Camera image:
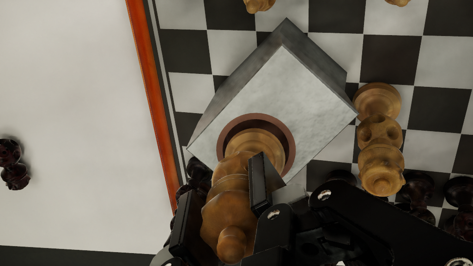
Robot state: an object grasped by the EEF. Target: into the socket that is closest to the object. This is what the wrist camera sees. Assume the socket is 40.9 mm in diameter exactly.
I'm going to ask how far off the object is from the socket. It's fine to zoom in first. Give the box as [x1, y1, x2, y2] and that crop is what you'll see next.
[100, 26, 340, 266]
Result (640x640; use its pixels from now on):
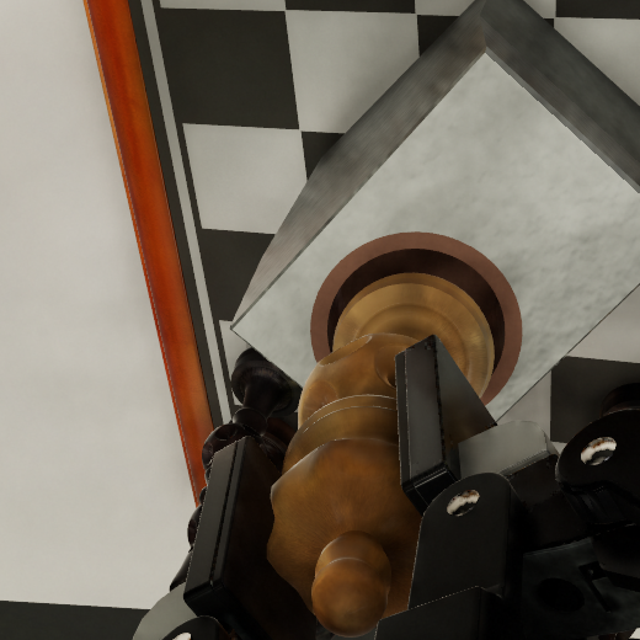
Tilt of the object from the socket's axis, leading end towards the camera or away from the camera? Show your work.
If it were straight, the object would be seen about 23° from end-on
It's seen about 16° from end-on
Its rear end leans 23 - 16 = 7° towards the camera, so its leading end points away from the camera
Final answer: away
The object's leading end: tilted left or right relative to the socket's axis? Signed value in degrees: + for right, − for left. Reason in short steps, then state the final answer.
Leading end at [414, 349]
50 mm back along its center line: [384, 418]
If it were straight, that would be at [407, 455]
The difference has a component of 25.1 px left
At about 5.48 px/mm, that's 25.1 / 5.48 = 4.6 mm
Its rear end leans asin(4.6 / 50) = 5° that way, so its leading end points right
Final answer: +5
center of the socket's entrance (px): [415, 333]
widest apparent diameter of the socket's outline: 178 px
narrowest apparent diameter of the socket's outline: 164 px
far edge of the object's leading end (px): [408, 425]
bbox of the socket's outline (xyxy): [327, 249, 504, 413]
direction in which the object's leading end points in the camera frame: [0.15, -0.20, 0.97]
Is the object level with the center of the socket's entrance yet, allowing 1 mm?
no
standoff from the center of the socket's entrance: 9.5 mm
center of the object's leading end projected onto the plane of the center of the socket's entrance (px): [415, 334]
